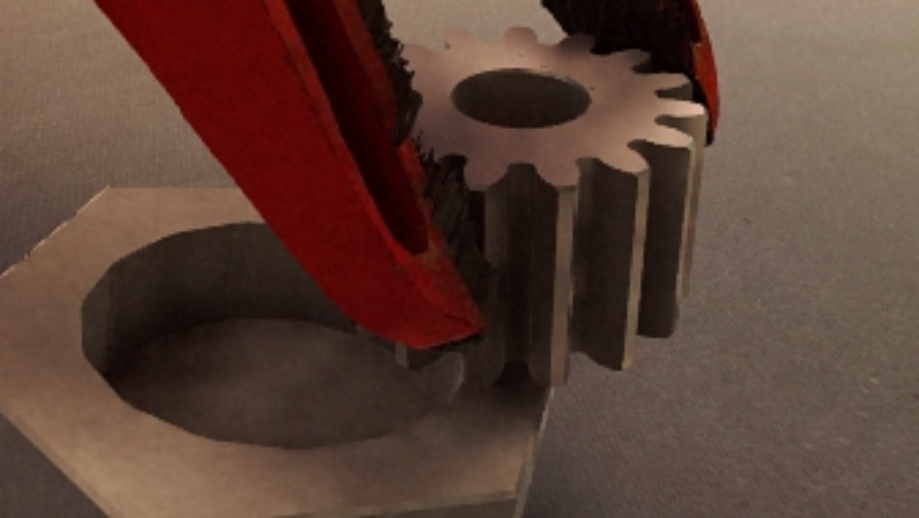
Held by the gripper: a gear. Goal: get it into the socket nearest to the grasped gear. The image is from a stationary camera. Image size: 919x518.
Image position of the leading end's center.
[515, 282]
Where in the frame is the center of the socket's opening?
[287, 320]
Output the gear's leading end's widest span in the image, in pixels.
344 px
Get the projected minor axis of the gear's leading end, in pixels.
196 px
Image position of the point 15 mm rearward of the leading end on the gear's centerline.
[518, 176]
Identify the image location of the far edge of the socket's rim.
[318, 226]
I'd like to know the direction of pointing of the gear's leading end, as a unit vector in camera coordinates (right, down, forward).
[-0.07, 0.88, 0.48]
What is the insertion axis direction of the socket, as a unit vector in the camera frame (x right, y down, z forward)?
[-0.23, 0.87, 0.43]
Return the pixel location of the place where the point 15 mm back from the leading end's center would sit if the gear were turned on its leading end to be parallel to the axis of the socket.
[539, 176]
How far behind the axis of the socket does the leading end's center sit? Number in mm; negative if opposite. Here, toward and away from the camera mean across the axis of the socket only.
9
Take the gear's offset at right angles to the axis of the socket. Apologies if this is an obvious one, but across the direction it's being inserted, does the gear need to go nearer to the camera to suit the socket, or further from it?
nearer
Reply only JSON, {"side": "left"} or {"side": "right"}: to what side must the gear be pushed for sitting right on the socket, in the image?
{"side": "left"}
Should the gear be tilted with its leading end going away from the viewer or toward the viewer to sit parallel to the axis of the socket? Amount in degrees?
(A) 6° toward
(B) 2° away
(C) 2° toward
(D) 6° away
C
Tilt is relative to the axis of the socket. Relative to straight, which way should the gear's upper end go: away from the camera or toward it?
Its upper end should go away from the camera.
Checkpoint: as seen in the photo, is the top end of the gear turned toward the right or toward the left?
left
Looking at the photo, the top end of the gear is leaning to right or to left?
left
